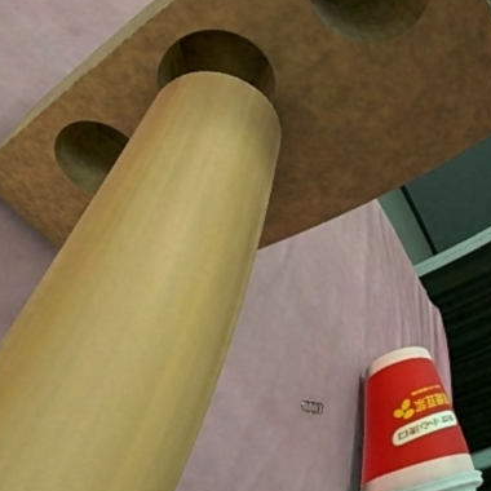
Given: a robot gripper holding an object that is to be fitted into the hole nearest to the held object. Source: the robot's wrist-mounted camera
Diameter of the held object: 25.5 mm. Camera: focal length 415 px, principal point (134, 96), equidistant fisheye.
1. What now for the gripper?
Swing the object's rear end 5.1 degrees right and 6.4 degrees closer to the camera, pivoting on its leading end. Move the object 2.2 mm left and 0.6 mm closer to the camera. Then slide it straight in.

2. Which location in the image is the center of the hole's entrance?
(215, 86)

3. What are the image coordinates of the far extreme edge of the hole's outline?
(203, 133)

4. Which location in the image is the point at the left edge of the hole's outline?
(157, 72)

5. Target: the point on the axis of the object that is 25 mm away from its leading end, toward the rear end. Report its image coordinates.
(175, 226)

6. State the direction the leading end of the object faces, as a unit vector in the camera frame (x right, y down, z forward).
[0.38, -0.56, 0.74]

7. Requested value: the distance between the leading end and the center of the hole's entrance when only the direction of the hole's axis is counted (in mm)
14.0

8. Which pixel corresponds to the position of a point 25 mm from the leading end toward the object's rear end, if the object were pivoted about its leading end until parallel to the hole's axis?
(192, 220)

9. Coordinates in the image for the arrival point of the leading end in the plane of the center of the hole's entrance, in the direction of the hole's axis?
(224, 90)

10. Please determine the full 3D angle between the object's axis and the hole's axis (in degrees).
8.2
